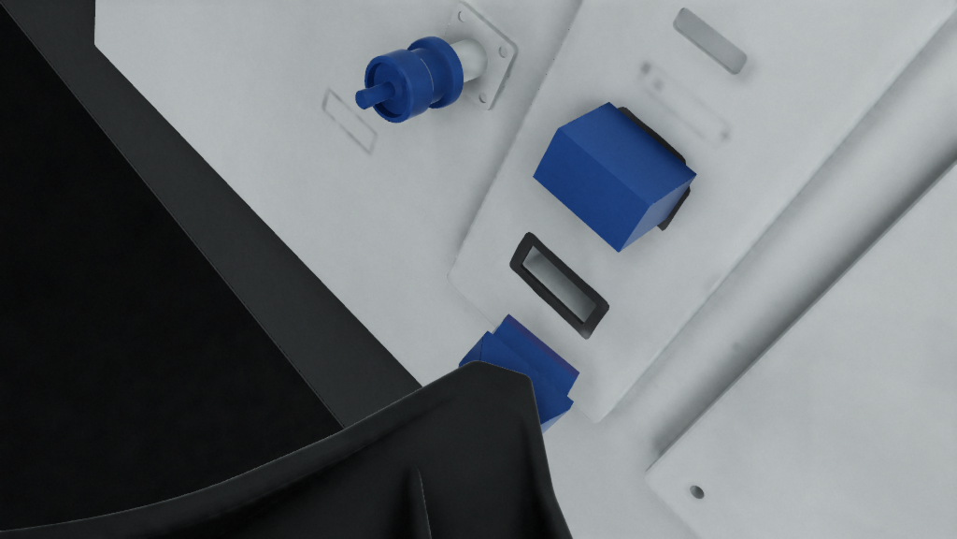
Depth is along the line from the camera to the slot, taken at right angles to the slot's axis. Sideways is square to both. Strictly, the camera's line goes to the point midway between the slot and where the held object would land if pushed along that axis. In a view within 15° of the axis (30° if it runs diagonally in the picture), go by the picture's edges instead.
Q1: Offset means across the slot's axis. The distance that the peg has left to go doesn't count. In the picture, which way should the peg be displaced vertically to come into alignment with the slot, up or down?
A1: Up
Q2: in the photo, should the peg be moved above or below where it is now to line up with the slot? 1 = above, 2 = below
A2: 1
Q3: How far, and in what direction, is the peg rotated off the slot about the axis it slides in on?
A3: 6 degrees clockwise
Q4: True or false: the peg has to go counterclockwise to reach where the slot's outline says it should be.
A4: True.
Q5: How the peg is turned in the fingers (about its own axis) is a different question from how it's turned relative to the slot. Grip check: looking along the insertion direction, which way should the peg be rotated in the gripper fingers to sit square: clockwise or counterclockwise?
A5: Counterclockwise
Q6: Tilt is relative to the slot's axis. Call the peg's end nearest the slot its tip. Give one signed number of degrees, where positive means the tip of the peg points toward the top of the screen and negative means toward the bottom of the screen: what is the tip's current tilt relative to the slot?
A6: 12
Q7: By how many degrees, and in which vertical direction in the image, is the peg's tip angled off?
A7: 12° up
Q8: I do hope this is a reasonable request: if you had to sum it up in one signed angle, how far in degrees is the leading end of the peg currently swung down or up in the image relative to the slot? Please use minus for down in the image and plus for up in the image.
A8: +12°
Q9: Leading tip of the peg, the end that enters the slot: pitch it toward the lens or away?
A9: Toward the lens
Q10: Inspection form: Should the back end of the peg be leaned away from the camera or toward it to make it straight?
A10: The back end should be leaned 11° away from the camera.
